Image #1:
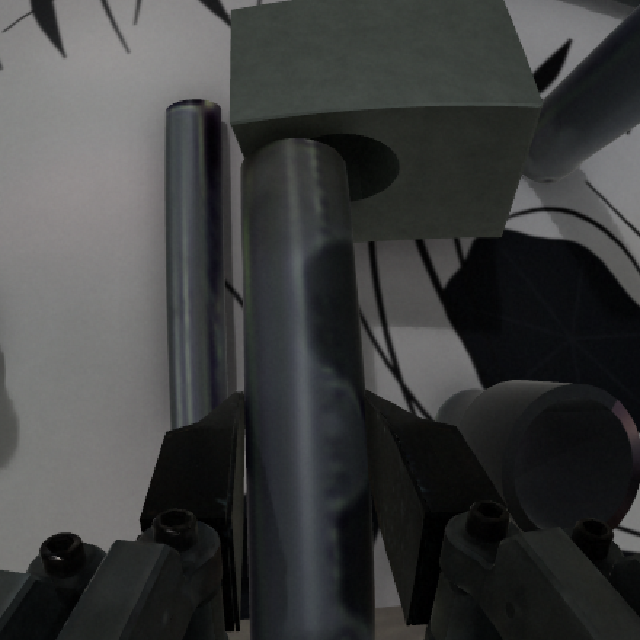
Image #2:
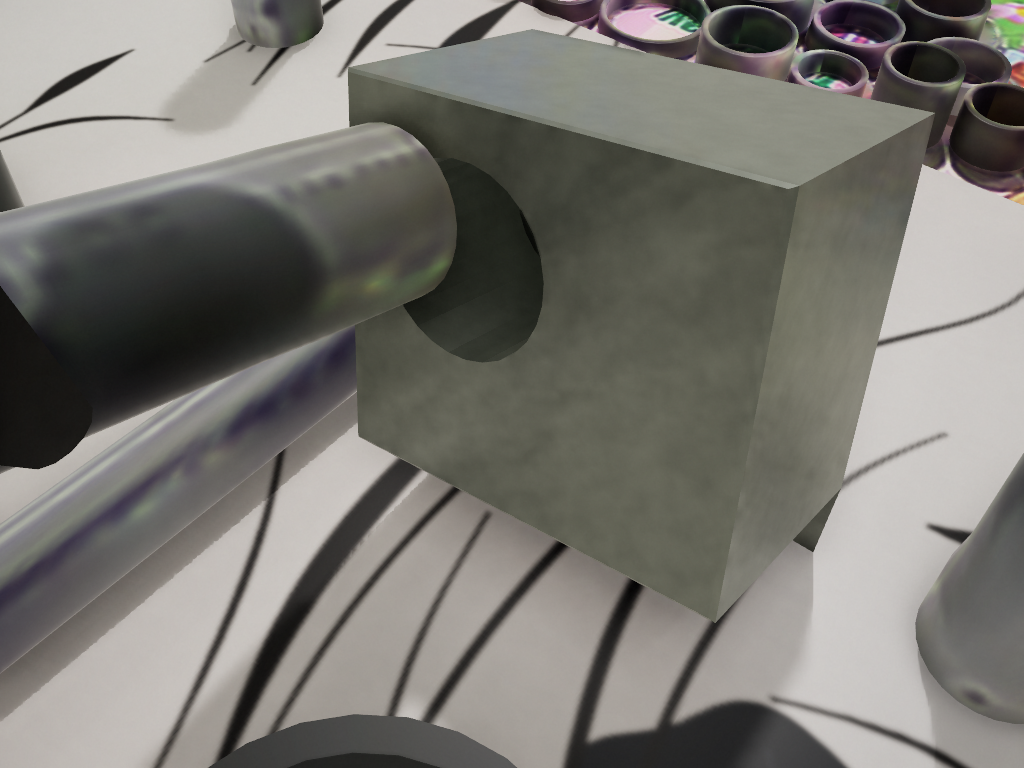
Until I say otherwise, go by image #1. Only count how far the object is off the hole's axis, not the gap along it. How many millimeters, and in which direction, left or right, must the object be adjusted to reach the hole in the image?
11.6 mm, right

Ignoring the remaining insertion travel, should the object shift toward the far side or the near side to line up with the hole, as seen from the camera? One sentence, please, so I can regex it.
It should shift toward the far side.
